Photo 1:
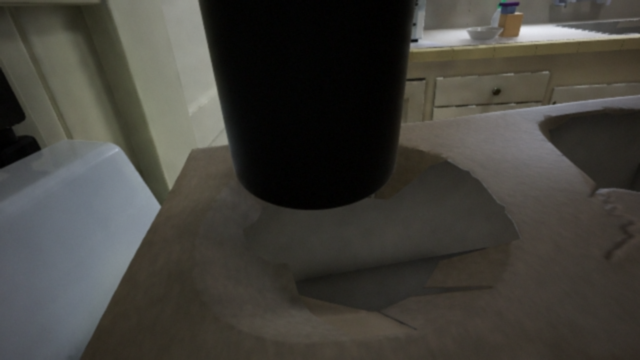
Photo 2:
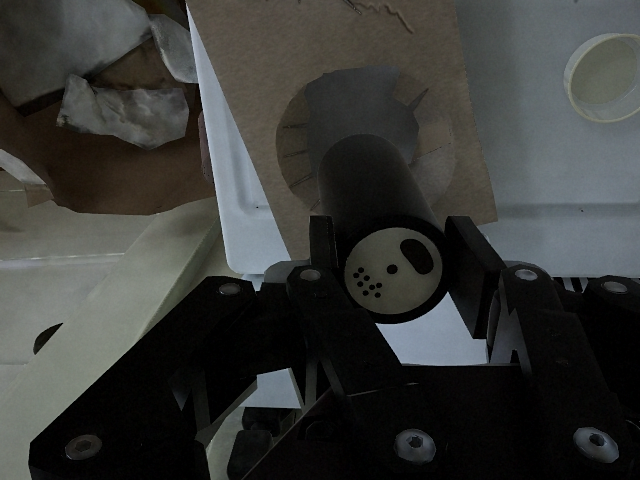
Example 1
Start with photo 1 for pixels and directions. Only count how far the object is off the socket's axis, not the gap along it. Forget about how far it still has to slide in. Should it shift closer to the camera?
Yes
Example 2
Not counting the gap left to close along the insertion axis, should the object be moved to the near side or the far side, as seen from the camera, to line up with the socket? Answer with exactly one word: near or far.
near
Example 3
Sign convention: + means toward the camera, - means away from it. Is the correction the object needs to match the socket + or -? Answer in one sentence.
The correction is +.
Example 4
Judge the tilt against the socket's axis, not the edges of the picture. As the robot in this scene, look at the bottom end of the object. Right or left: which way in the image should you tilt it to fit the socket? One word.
right
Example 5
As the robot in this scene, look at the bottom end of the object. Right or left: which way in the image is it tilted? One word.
left
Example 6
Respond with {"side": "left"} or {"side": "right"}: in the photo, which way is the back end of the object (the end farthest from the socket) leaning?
{"side": "right"}
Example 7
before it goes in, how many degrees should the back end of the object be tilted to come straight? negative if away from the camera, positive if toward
-9°
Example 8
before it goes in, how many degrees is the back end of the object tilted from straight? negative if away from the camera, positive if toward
+9°
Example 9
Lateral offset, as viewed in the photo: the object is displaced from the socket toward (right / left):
Left
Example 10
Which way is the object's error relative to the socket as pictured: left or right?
Left
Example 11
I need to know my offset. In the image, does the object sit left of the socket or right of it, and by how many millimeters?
Left of it, 7 mm
